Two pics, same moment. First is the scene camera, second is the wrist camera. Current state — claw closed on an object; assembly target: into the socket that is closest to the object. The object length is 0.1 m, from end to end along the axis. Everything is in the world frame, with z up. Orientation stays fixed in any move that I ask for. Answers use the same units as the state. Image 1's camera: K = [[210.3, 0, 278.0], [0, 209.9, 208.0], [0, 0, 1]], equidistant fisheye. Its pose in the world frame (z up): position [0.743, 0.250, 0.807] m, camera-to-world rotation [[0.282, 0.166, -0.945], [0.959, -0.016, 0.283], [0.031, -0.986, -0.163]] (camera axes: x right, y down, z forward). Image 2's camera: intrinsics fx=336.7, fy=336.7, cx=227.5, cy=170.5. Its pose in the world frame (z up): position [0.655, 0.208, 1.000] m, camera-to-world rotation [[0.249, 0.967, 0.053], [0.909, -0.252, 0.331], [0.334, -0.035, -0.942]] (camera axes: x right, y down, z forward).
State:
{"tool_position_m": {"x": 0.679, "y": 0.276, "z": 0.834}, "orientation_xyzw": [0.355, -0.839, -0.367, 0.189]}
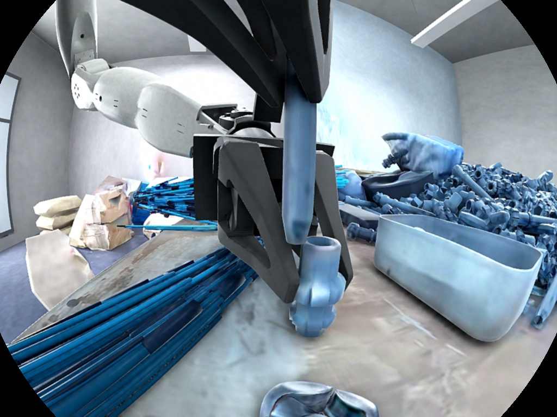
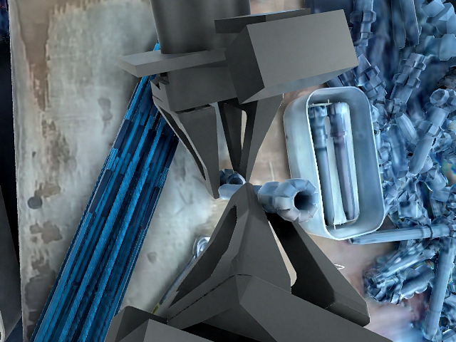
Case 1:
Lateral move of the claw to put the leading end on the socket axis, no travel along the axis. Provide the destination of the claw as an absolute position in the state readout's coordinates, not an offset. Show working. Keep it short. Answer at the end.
Now at {"x": 0.679, "y": 0.276, "z": 0.834}
Move by {"x": -0.001, "y": 0.011, "z": 0.000}
x: 0.679 - 0.001 = 0.678
y: 0.276 + 0.011 = 0.287
z: 0.834 + 0.000 = 0.834
Final answer: {"x": 0.678, "y": 0.287, "z": 0.834}
